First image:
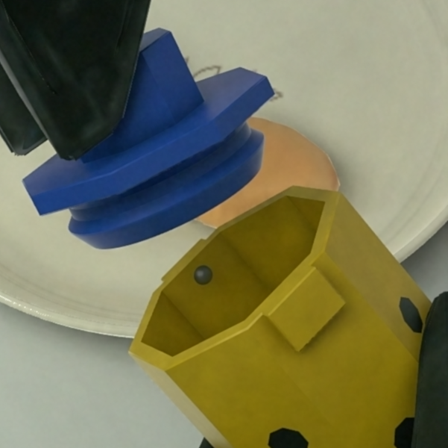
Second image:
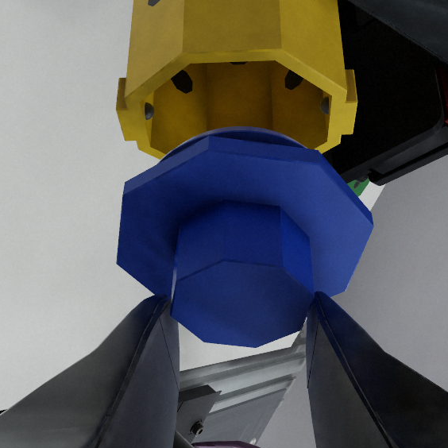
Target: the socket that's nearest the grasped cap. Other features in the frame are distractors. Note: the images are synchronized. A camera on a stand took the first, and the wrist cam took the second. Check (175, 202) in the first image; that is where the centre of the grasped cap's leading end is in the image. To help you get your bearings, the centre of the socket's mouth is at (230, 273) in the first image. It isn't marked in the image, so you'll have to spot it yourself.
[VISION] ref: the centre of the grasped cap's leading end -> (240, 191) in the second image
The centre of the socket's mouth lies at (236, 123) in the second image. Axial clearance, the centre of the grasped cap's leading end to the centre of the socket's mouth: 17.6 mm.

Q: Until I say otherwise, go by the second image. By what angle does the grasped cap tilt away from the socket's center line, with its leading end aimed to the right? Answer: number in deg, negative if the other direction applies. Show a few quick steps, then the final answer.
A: Leading end at (240, 191)
20 mm back along its center line: (240, 267)
If it were straight, that would be at (242, 282)
The difference has a component of 1.0 px to the left
At about 5.37 px/mm, that's 1.0 / 5.37 = 0.2 mm
Its rear end leans asin(0.2 / 20) = 1° that way, so its leading end points to the right
So: 1
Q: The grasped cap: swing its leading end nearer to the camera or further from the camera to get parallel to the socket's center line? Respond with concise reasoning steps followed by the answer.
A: If it were straight, the grasped cap would be seen about 59° from end-on
It's seen about 44° from end-on
Its rear end leans 59 - 44 = 15° nearer to the camera, so its leading end points further from the camera
So: nearer
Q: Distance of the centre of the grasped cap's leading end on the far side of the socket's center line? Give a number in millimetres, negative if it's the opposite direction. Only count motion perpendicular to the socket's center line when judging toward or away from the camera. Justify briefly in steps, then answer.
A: The second image: leading end at (240, 191), socket at (236, 123)
The first image: leading end at (175, 202), socket at (230, 273)
Let g be the gap along the axis, d the offset away from the second image's camera, and s the offset to the right in the second image
s ≈ 0.8 mm
In the second image it looks 13.8 mm out along the axis: 0.81 g + 0.59 d = 13.8
In the first image it looks 0.8 mm across the axis (right is positive): -0.98 d + 0.19 s = 0.8
Solving: g = 17.5 mm, d = -0.7 mm
So: -0.7
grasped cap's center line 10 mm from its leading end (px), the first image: (151, 153)
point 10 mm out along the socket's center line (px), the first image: (197, 234)
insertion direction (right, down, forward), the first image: [0.64, 0.72, 0.27]
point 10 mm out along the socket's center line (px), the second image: (236, 161)
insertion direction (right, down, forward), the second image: [0.01, -0.84, 0.54]
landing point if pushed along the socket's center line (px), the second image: (240, 121)
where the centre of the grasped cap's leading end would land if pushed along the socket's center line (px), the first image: (235, 271)
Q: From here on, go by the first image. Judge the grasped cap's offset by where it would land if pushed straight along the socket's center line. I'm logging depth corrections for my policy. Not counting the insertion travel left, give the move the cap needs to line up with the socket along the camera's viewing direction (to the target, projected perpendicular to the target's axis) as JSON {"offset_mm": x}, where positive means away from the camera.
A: {"offset_mm": 0.7}
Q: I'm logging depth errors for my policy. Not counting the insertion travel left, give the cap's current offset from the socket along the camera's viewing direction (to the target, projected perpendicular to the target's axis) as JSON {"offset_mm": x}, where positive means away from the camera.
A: {"offset_mm": -0.7}
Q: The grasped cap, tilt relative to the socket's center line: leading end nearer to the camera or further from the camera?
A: nearer
